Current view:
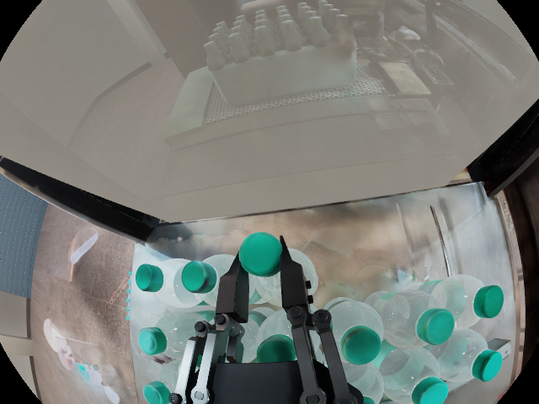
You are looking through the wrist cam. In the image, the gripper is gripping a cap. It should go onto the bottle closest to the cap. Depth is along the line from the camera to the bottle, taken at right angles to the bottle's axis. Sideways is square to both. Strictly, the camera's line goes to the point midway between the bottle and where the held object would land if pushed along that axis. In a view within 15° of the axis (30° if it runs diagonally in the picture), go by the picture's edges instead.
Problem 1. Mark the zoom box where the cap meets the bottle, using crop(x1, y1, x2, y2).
crop(220, 220, 320, 320)
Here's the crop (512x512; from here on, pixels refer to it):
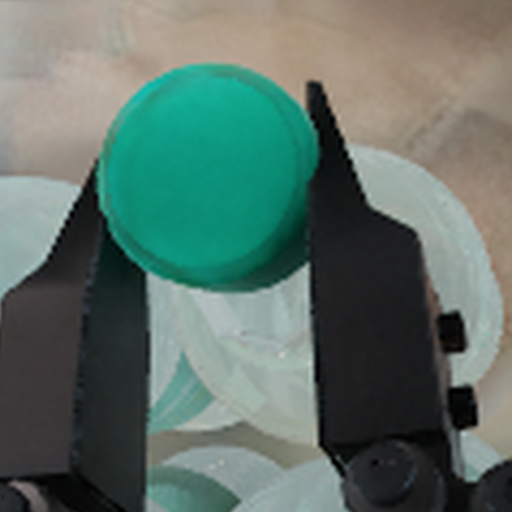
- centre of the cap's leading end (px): [235, 189]
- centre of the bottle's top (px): [262, 270]
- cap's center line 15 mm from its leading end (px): [205, 173]
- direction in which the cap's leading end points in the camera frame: [0.24, 0.39, 0.89]
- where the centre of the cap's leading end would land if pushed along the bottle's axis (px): [260, 205]
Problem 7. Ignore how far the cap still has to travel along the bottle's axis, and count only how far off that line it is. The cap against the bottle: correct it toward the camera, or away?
toward the camera
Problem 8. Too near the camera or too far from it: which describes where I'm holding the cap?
Too far from it.
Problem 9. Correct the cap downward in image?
Yes
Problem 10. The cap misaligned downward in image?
No
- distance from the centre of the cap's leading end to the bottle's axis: 10.6 mm
